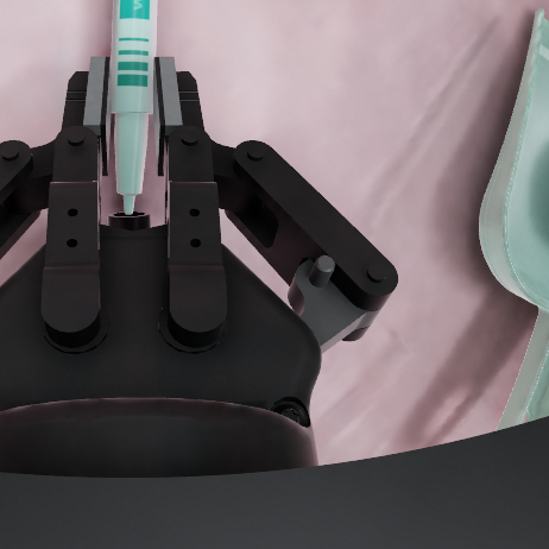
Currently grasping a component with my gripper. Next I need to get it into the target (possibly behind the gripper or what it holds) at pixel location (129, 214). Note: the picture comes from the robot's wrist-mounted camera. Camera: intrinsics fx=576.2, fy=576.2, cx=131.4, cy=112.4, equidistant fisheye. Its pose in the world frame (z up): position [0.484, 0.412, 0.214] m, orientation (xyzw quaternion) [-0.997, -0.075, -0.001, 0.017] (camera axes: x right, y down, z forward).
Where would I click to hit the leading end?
[128, 214]
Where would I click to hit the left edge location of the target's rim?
[112, 214]
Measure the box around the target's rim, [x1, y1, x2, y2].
[112, 212, 145, 216]
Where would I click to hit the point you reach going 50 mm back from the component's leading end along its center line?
[132, 77]
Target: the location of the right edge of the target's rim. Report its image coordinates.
[145, 213]
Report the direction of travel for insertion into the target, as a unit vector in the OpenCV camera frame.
[0.04, 1.00, -0.04]
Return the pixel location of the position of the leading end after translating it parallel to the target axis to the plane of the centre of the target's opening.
[128, 216]
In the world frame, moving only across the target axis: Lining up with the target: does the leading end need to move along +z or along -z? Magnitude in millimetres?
Hard to tell from this view: somewhere between 18.0 mm -z and 4.0 mm -z. A closer look or another angle would help.
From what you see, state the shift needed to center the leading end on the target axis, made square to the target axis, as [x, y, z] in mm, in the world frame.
[0.1, 0.0, -7.0]
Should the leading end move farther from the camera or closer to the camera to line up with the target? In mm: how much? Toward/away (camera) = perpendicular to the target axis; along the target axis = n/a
Unclear from this view: somewhere between 5.0 mm closer and 9.0 mm farther. A closer look or another angle would help.
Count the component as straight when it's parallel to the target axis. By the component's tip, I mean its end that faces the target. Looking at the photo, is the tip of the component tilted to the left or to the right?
To the left.
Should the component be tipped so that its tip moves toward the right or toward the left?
Its tip should move toward the right.
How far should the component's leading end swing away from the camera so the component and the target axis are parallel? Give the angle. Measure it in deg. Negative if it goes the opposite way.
+1
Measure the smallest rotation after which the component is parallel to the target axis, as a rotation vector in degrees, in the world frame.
[1, 0, 4]
